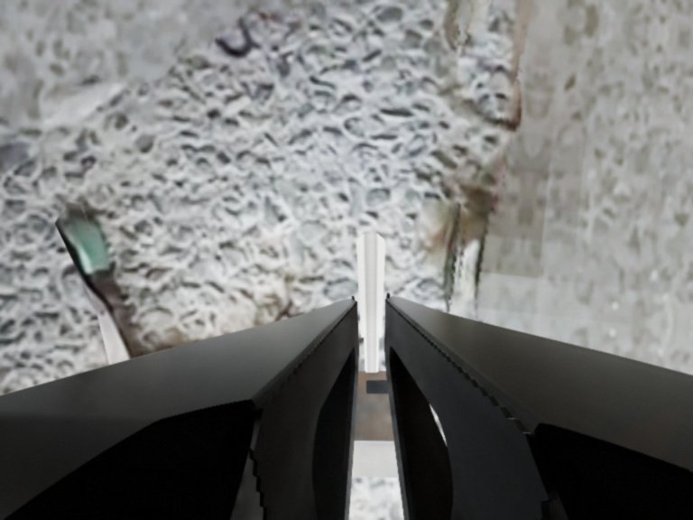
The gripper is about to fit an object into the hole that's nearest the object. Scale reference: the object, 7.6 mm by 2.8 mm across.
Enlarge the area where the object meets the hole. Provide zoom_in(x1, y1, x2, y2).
zoom_in(310, 300, 430, 420)
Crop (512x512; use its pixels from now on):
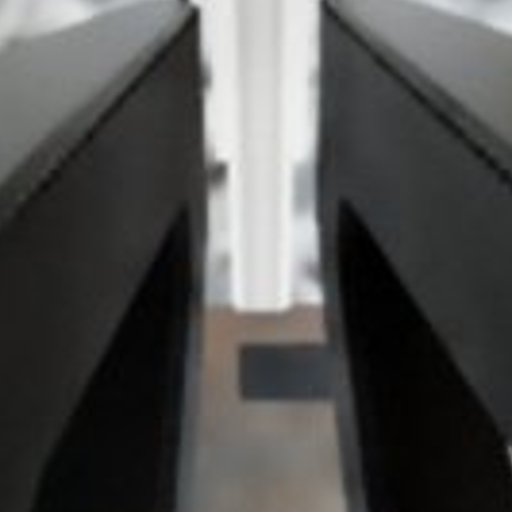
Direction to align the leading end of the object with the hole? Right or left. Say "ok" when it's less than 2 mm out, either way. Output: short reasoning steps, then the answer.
Leading end at [260, 296], hole at [289, 371]
Gap along the axis ≈ 18.7 mm
Pushed straight in, it lands at [262, 396]
Its miss has a component of 27.4 px left
Scale that way ≈ 9.16 px/mm
Offset = 27.4 / 9.16 = 3.0 mm
Answer: right
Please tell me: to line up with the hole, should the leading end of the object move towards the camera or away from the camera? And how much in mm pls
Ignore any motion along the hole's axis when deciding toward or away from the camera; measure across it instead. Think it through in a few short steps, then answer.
Leading end at [260, 296], hole at [289, 371]
Gap along the axis ≈ 18.7 mm
Pushed straight in, it lands at [262, 396]
Its miss has a component of 26.8 px towards the camera
Scale that way ≈ 8.97 px/mm
Offset = 26.8 / 8.97 = 3.0 mm
Answer: away, 3.0 mm
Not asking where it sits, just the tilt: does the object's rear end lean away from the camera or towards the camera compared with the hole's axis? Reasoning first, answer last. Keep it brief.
If it were straight, the object would be seen about 32° from end-on
It's seen about 29° from end-on
Its rear end leans 32 - 29 = 3° towards the camera, so its leading end points away from the camera
Answer: towards
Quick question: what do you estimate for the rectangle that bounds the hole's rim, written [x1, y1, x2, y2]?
[237, 342, 345, 401]
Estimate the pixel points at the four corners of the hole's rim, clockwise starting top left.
[237, 343], [338, 342], [345, 401], [239, 401]
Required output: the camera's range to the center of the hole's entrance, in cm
13.4 cm
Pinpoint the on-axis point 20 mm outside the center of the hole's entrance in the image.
[291, 263]
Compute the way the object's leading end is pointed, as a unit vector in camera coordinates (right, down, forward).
[0.06, 0.80, 0.60]
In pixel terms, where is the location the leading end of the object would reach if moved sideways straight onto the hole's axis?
[290, 270]
